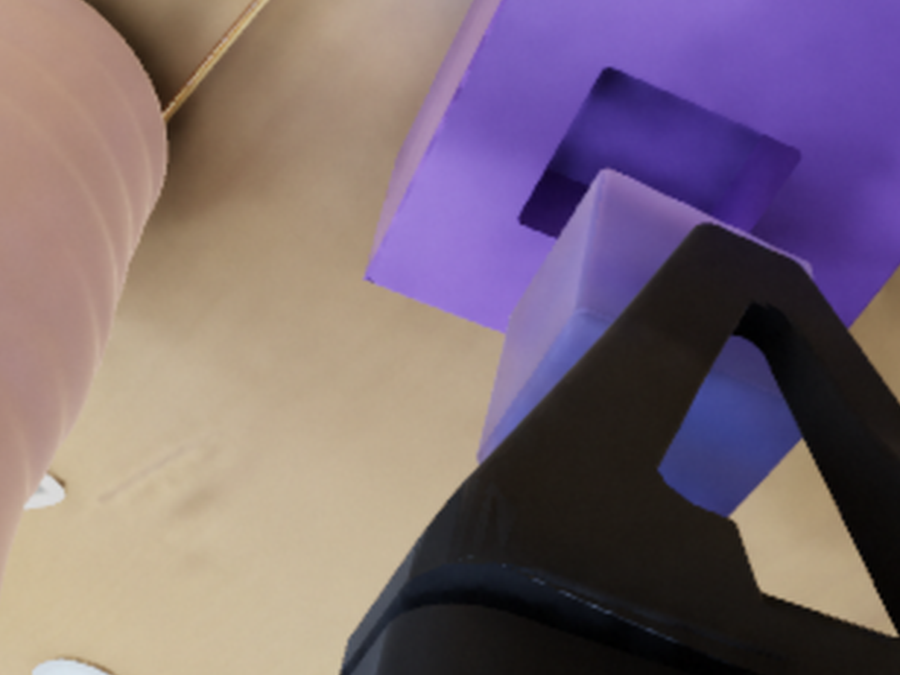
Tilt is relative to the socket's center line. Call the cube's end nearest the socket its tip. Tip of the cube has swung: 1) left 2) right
2

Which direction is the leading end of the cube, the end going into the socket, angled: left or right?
right

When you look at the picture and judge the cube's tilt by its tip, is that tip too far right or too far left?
The tip is too far right.
